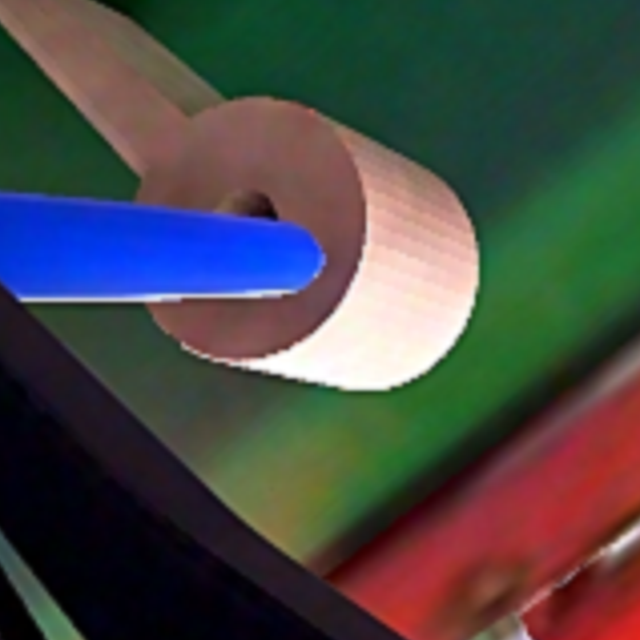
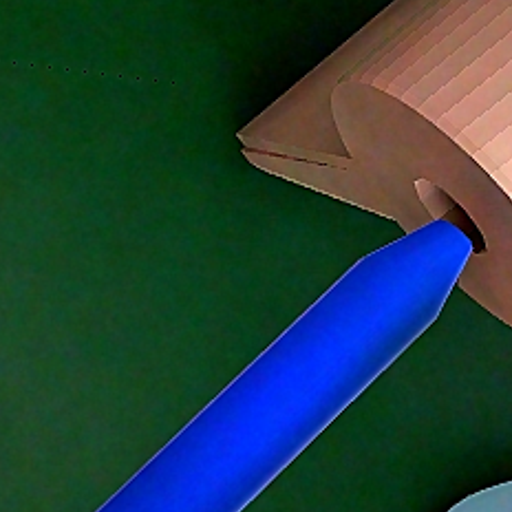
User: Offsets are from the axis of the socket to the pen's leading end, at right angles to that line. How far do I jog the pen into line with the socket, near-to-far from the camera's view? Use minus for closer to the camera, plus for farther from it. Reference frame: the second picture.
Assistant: +9.3 mm
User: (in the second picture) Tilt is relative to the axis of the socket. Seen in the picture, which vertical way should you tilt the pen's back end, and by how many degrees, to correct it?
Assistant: Up, 7.4°
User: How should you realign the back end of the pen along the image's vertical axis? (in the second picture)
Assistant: Tilt it up
